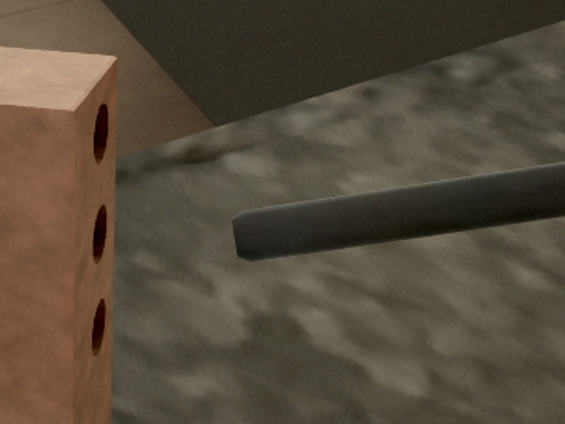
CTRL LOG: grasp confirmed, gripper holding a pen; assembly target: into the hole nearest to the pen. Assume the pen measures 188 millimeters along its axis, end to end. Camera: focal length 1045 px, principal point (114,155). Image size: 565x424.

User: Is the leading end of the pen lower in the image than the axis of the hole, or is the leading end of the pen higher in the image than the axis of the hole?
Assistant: Higher
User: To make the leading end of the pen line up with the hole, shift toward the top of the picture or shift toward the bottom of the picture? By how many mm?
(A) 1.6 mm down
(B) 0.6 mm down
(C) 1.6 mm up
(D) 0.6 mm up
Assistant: A
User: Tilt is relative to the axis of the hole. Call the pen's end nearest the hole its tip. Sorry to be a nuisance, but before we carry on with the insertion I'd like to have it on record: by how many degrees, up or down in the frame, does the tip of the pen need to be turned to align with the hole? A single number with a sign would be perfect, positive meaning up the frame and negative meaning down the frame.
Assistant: +15°
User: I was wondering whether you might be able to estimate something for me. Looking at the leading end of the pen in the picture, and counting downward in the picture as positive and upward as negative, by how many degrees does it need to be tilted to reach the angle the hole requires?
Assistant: -15°
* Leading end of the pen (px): (234,238)
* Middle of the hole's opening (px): (100,234)
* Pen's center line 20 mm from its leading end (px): (376,217)
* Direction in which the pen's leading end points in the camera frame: [-0.98, 0.16, 0.12]
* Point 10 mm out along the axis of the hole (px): (166,242)
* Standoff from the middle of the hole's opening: 20.0 mm
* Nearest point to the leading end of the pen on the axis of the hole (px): (234,250)
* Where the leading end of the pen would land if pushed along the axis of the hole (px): (98,222)
